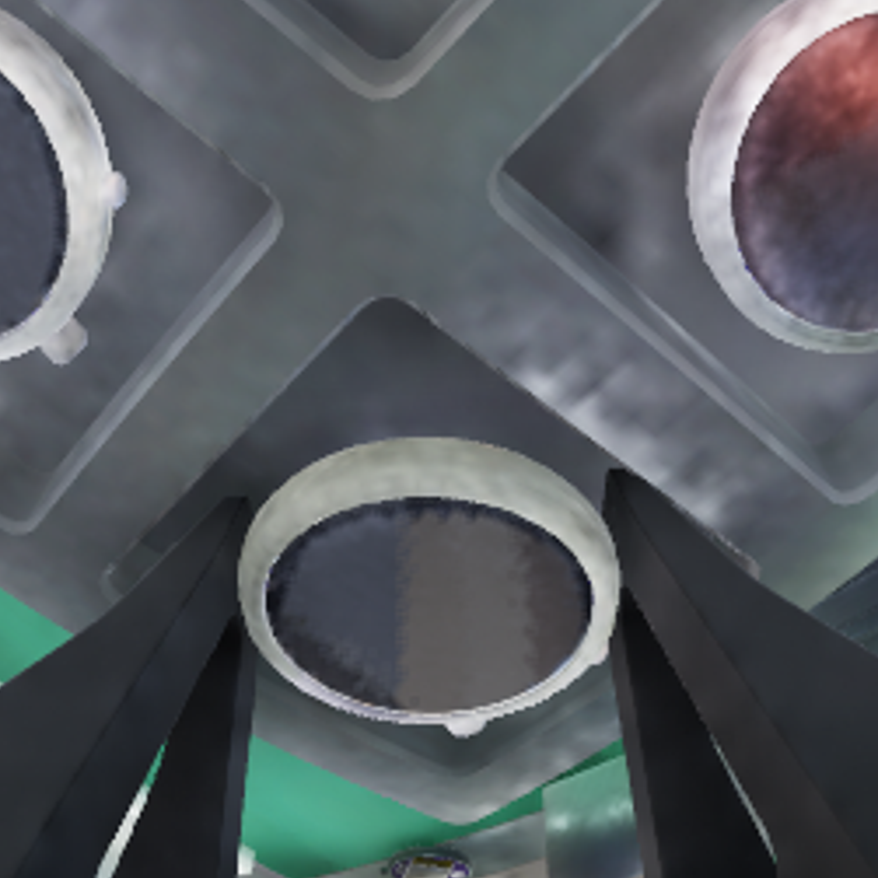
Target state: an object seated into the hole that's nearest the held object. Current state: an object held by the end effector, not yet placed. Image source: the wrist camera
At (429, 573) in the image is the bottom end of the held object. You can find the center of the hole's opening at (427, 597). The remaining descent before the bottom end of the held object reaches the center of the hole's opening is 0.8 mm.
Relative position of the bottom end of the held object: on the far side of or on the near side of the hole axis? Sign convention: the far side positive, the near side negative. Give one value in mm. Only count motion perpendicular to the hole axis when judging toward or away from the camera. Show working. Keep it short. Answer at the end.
Leading end at (429, 573), hole at (427, 597)
Gap along the axis ≈ 0.8 mm
Pushed straight in, it lands at (429, 568)
Its miss has a component of 28.1 px to the near side
Scale that way ≈ 5.51 px/mm
Offset = 28.1 / 5.51 = 5.1 mm
Answer: -5.1
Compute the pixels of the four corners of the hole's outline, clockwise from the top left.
(383, 281), (769, 574), (456, 782), (91, 587)
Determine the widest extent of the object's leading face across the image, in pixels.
362 px
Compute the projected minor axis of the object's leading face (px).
253 px
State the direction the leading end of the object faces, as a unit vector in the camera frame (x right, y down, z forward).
[-0.03, -0.41, 0.91]
